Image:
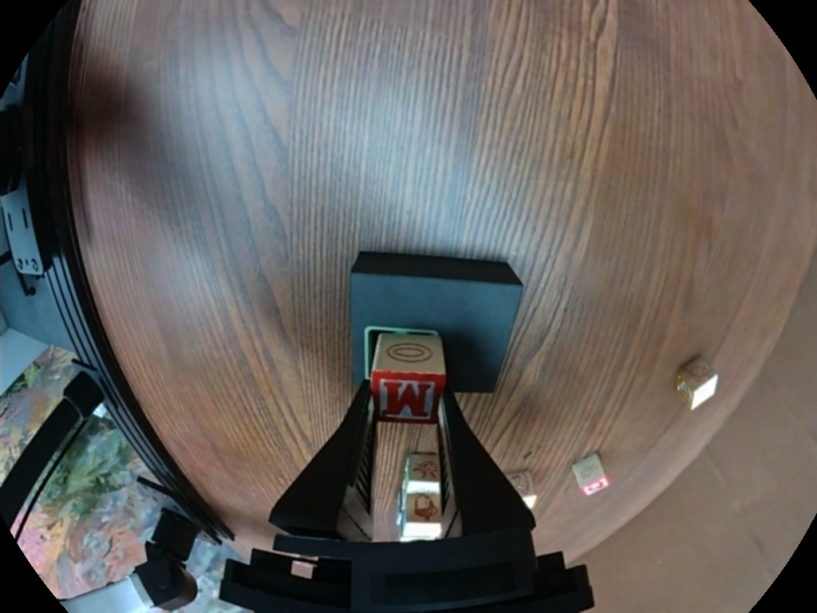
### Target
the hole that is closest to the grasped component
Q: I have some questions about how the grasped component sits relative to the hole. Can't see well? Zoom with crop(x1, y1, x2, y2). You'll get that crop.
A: crop(330, 290, 480, 440)
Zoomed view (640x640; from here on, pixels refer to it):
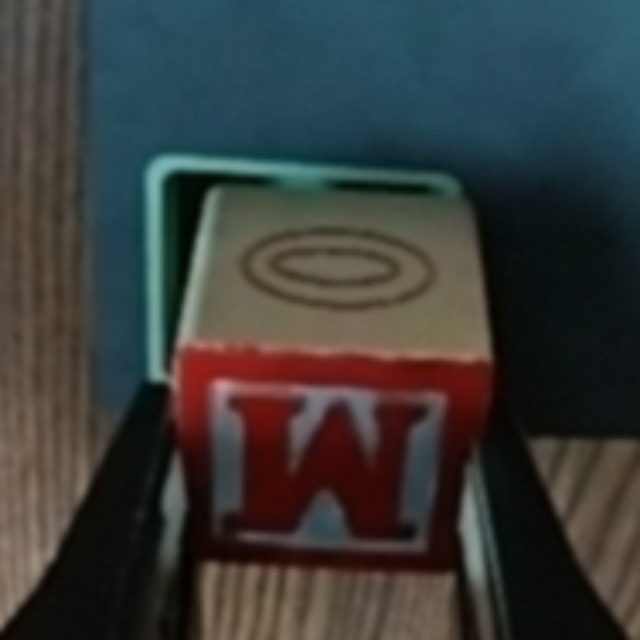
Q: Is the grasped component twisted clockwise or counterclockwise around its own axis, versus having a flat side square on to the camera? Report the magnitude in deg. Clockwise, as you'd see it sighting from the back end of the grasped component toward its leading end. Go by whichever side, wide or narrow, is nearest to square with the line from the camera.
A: Clockwise, 1°
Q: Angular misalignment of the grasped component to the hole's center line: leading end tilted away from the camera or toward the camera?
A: Away
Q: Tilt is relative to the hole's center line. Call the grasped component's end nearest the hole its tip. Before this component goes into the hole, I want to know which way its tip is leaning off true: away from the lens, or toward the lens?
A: Away from the lens
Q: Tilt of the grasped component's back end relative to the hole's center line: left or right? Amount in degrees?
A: Left, 1°
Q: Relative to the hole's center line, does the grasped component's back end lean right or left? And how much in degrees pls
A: Left, 1°
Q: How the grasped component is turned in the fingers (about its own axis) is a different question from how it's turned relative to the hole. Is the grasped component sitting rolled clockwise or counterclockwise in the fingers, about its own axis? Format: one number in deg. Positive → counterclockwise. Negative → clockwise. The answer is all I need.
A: -4
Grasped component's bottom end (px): (335, 296)
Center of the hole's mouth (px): (297, 289)
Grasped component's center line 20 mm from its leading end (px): (330, 406)
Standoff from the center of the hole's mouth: 1 mm
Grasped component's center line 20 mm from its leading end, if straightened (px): (333, 413)
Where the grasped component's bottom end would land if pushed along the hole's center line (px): (335, 290)
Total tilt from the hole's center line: 3°
